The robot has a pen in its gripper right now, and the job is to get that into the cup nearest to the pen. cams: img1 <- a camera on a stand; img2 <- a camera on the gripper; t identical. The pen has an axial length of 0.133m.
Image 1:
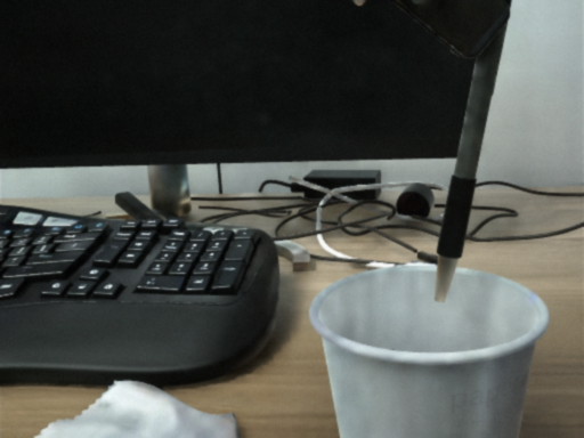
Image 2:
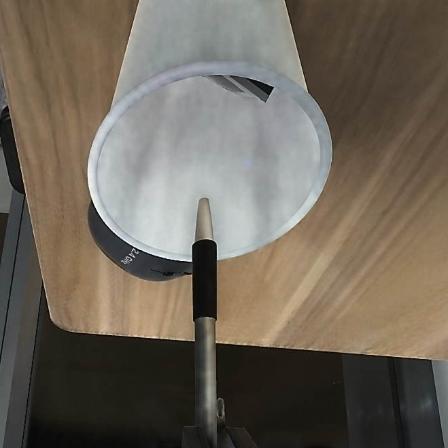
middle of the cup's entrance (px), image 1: (425, 304)
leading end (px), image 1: (439, 300)
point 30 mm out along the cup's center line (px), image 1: (425, 229)
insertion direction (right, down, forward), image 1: [0.05, 0.96, 0.27]
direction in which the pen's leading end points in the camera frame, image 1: [-0.13, 0.96, 0.24]
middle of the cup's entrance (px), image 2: (204, 187)
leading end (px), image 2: (203, 200)
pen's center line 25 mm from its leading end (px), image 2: (204, 261)
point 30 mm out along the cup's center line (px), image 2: (203, 253)
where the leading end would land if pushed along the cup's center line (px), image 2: (203, 198)
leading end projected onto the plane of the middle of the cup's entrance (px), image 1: (439, 303)
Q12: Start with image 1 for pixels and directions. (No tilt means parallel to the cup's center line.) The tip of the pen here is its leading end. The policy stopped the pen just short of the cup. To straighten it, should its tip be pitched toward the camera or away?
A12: Its tip should be pitched away from the camera.
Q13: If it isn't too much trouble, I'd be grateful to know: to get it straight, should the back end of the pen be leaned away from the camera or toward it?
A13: Toward
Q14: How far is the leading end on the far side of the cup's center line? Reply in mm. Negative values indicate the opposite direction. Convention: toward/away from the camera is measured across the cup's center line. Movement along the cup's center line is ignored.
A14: 1.2
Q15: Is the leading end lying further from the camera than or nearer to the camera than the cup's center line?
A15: further
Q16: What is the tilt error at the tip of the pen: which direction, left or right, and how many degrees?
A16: Left, 10°
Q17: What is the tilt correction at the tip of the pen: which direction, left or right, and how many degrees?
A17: Right, 10°
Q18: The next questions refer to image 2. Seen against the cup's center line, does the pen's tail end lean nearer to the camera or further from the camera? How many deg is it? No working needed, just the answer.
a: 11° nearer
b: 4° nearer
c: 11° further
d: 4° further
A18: c
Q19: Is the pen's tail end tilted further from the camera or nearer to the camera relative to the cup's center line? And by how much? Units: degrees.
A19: 11° further
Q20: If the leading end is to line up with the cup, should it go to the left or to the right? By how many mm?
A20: 0.2 mm right
